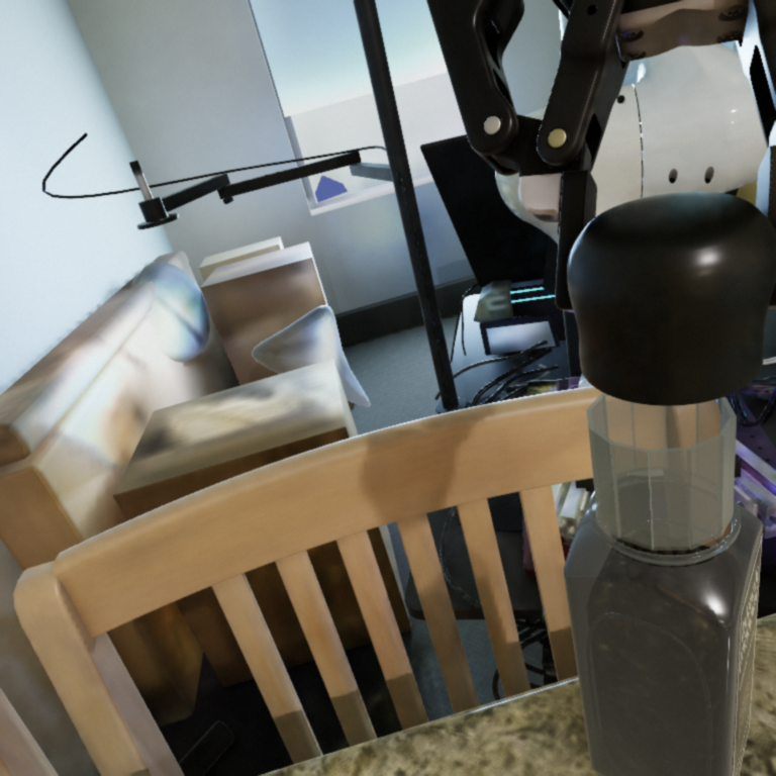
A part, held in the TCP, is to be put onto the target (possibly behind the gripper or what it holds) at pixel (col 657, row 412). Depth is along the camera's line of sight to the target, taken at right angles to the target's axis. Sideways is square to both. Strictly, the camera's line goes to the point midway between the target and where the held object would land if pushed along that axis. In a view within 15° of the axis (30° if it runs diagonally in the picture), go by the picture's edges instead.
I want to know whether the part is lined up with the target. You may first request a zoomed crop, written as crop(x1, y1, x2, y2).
crop(366, 100, 776, 510)
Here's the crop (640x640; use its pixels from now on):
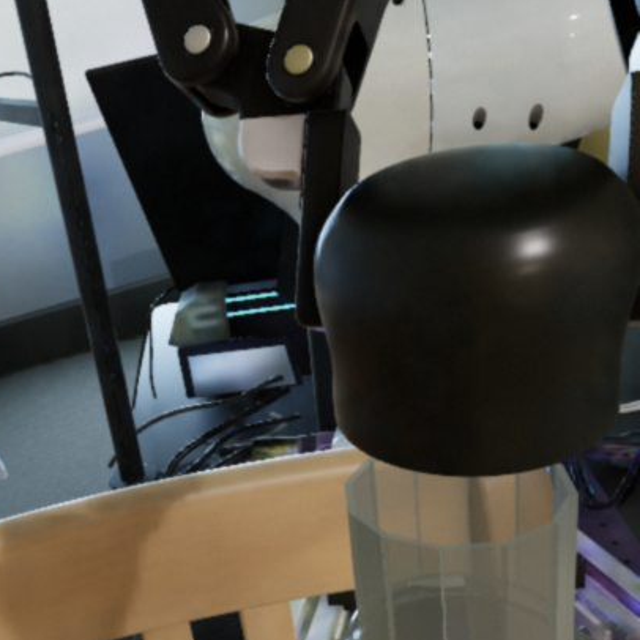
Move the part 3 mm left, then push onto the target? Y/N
No. Swing the part's tail end 4° away from the camera, pivoting on its bottom. Then make that move, and push it straight on.
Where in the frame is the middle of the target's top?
(454, 488)
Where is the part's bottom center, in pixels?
(468, 402)
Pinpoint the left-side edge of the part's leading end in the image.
(335, 407)
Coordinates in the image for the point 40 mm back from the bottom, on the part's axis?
(466, 189)
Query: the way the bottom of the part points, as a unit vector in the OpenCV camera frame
[0.25, 0.82, 0.51]
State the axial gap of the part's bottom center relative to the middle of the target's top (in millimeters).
18 mm
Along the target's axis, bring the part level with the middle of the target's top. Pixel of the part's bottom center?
(470, 486)
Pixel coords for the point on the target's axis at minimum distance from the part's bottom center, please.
(451, 404)
